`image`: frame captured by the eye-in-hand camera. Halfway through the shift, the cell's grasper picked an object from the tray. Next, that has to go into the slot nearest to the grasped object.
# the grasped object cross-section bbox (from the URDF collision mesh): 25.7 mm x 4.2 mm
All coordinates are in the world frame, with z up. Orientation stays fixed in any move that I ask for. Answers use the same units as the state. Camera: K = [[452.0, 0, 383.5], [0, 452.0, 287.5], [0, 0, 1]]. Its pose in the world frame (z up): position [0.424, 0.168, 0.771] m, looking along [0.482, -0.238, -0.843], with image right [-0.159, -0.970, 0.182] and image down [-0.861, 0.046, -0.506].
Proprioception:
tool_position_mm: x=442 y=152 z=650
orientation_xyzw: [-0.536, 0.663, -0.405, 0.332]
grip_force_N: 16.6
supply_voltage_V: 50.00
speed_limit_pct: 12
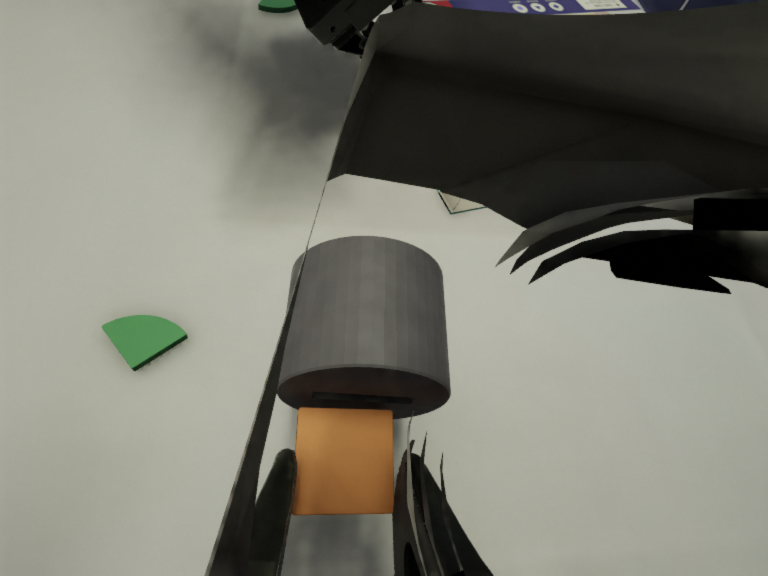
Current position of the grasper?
x=442 y=152 z=650

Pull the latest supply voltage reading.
50.00 V
